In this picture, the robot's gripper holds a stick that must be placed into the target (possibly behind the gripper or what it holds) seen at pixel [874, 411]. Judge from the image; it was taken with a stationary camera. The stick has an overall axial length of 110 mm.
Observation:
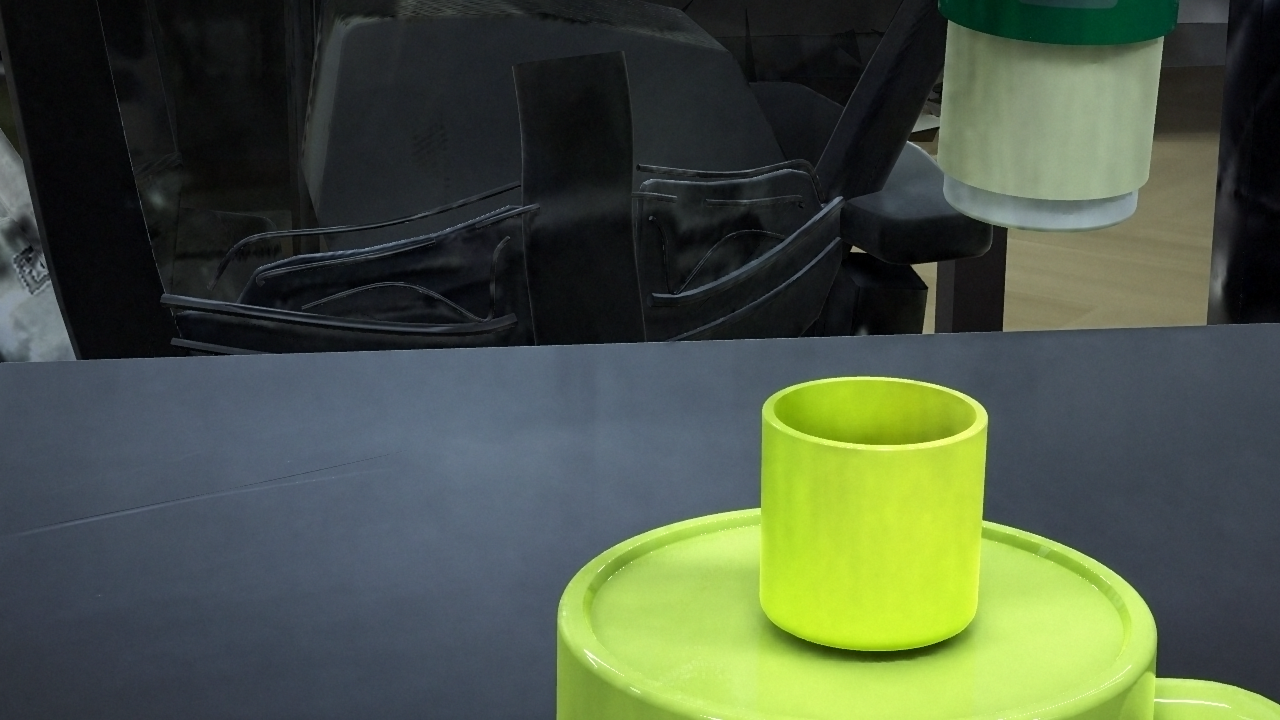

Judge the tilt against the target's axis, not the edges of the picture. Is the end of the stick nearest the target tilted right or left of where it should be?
left
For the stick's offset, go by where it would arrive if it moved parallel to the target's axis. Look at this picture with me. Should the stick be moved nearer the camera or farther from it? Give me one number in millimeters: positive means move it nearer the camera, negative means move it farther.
-8.4 mm
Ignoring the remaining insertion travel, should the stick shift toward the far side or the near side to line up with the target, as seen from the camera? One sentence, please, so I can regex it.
It should shift toward the far side.
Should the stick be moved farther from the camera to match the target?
Yes
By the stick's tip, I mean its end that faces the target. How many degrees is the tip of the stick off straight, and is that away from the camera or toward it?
4°, away from the camera
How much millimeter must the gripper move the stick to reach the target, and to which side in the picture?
20.4 mm to the left
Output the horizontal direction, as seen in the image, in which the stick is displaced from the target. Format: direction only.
right
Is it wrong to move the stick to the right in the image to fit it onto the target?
Yes
